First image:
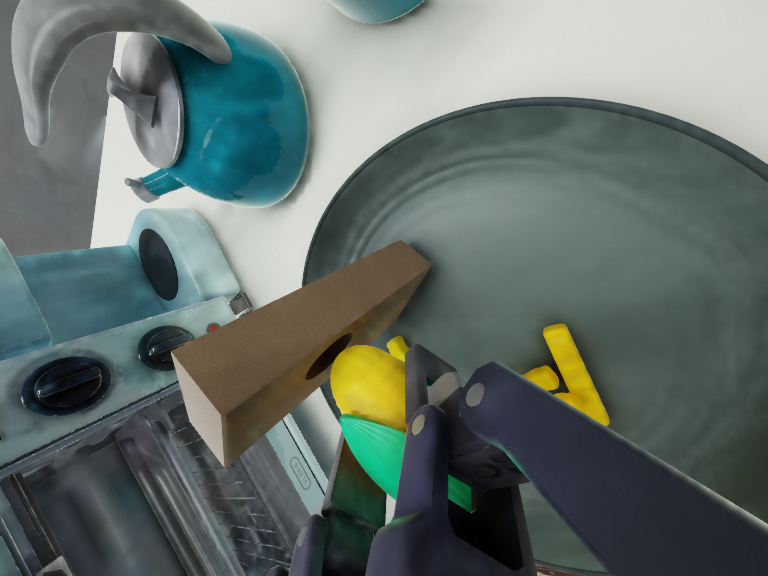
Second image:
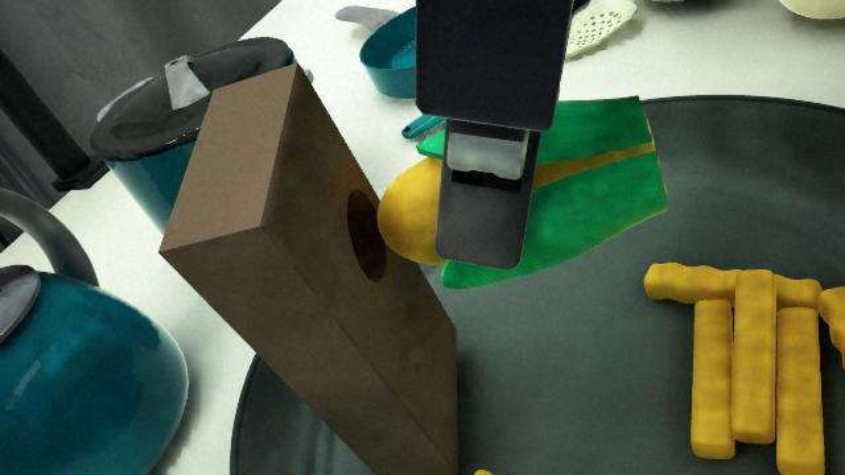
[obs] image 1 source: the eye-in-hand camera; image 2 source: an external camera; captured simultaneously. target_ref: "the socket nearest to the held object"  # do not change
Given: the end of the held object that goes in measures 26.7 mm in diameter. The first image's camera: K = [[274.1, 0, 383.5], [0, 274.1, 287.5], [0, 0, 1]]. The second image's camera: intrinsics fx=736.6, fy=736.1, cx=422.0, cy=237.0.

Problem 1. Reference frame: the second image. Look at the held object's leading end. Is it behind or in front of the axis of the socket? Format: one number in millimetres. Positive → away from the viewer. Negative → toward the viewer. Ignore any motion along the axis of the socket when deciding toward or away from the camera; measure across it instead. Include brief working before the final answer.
The second image: leading end at (381, 229), socket at (367, 235)
The first image: leading end at (339, 354), socket at (330, 356)
Let g be the gap along the axis, d the offset away from the second image's camera, and s the offset downward in the second image
s ≈ -0.9 mm
In the second image it looks 4.2 mm out along the axis: 0.94 g + 0.34 d = 4.2
In the first image it looks 3.4 mm across the axis (right is positive): 0.97 d + 0.26 s = 3.4
Solving: g = 3.1 mm, d = 3.7 mm
Answer: 3.7

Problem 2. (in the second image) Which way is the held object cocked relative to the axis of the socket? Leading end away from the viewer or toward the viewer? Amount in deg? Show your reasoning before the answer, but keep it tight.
If it were straight, the held object would be seen about 71° from end-on
It's seen about 71° from end-on
Its back end leans 71 - 71 = 0°
Answer: 0°
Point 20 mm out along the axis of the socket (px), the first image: (362, 388)
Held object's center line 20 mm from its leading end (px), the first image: (372, 387)
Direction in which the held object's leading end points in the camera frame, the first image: [-0.73, -0.61, 0.31]
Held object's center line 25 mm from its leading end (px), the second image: (462, 203)
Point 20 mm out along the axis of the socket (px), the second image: (433, 219)
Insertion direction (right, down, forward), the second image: [-0.94, 0.22, 0.28]
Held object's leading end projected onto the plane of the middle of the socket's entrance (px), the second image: (371, 231)
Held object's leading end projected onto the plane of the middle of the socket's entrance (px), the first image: (335, 349)
